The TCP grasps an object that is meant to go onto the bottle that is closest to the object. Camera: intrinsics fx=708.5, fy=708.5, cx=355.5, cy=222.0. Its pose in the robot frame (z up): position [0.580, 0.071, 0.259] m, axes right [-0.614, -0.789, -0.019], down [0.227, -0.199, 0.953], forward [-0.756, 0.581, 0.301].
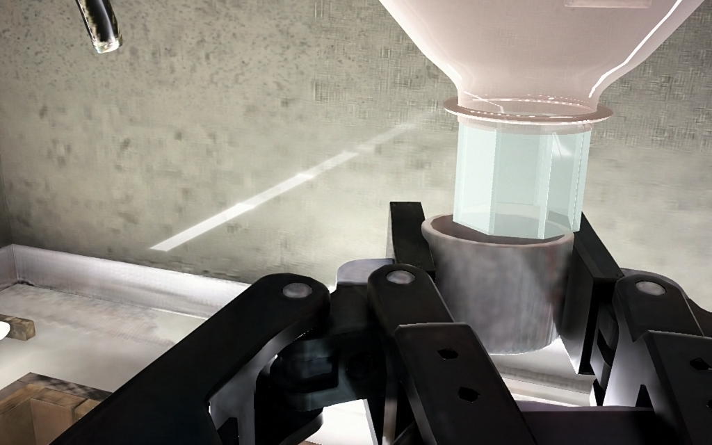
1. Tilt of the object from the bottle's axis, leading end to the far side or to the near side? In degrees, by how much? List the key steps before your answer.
Leading end at (496, 226)
20 mm back along its center line: (488, 314)
If it were straight, that would be at (489, 311)
The difference has a component of 2.5 px to the near side
At about 1.86 px/mm, that's 2.5 / 1.86 = 1.3 mm
Its rear end leans asin(1.3 / 20) = 4° that way, so its leading end points to the far side
Answer: far side, 4 degrees
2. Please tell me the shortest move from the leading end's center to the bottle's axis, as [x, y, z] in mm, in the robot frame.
[0.6, -4.1, 0.0]
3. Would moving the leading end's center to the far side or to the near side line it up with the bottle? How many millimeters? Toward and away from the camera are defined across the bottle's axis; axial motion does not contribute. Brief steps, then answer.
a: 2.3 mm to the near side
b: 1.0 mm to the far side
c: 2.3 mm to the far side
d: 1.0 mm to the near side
Leading end at (496, 226), bottle at (514, 218)
Gap along the axis ≈ 2.8 mm
Pushed straight on, it lands at (497, 213)
Its miss has a component of 3.1 px to the far side
Scale that way ≈ 1.34 px/mm
Offset = 3.1 / 1.34 = 2.3 mm
Answer: a
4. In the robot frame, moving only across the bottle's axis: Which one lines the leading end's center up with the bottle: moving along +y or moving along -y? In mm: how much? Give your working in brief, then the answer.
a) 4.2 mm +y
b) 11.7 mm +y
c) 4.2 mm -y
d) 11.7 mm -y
Move right ≈ 3.5 mm, along [-0.42, -0.91, 0.00]
Move to the far side ≈ -2.3 mm, along [-0.91, 0.42, 0.00]
y: 3.5 × -0.91 + -2.3 × 0.42 = -4.2 mm
Answer: c
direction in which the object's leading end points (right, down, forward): [0.04, -0.97, -0.24]
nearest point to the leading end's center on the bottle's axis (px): (513, 231)
